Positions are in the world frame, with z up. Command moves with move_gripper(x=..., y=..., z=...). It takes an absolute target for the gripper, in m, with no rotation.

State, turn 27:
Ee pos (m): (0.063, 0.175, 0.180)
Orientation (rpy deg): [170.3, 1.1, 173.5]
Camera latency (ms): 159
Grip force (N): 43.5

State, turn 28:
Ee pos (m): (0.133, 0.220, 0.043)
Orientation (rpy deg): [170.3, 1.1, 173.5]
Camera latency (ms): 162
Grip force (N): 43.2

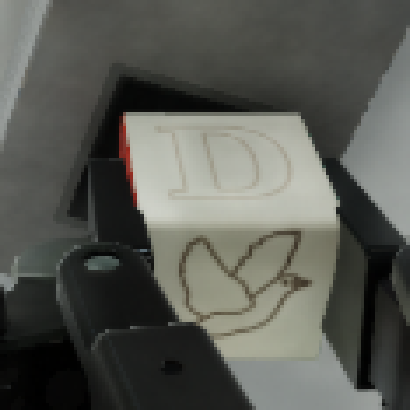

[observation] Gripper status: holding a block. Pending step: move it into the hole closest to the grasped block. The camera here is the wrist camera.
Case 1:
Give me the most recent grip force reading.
43.2 N

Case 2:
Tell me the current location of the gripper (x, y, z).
(0.133, 0.220, 0.043)

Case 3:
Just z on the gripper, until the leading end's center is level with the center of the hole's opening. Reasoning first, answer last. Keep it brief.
Now at (0.133, 0.220, 0.043)
Move by (0.000, 0.000, -0.002)
x: 0.133 + 0.000 = 0.133
y: 0.220 + 0.000 = 0.220
z: 0.043 - 0.002 = 0.041
Answer: move_gripper(x=0.133, y=0.220, z=0.041)
